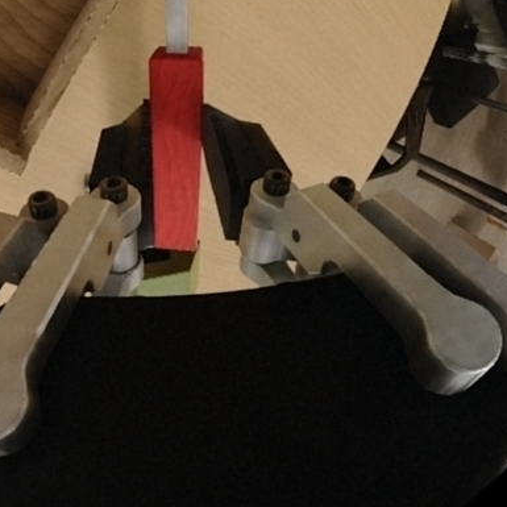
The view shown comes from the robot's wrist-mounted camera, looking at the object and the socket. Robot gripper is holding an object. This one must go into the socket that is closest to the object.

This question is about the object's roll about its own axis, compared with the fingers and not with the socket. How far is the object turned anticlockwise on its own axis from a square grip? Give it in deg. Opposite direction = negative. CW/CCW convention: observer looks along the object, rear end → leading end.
-10

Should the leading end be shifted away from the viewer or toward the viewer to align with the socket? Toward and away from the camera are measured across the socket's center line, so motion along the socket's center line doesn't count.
away

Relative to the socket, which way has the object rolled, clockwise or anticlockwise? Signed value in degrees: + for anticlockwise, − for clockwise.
-22

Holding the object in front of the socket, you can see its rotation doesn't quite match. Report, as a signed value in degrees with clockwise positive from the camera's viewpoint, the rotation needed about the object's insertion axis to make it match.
-22 degrees

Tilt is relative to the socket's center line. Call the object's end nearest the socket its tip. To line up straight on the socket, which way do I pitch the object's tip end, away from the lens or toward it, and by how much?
Toward the lens, 6°

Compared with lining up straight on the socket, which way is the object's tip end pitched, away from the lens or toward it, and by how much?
Away from the lens, 6°

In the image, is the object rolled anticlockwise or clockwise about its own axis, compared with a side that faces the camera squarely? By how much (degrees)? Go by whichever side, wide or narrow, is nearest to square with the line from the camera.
5 deg clockwise

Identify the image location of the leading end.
(177, 237)

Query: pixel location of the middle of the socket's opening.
(153, 248)

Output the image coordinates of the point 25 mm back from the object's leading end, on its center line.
(177, 191)

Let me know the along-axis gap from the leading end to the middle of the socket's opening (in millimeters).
11.9

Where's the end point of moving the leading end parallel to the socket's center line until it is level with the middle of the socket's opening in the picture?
(176, 258)

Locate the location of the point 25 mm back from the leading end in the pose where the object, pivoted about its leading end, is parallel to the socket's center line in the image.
(176, 188)

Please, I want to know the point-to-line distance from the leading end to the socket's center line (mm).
13.3
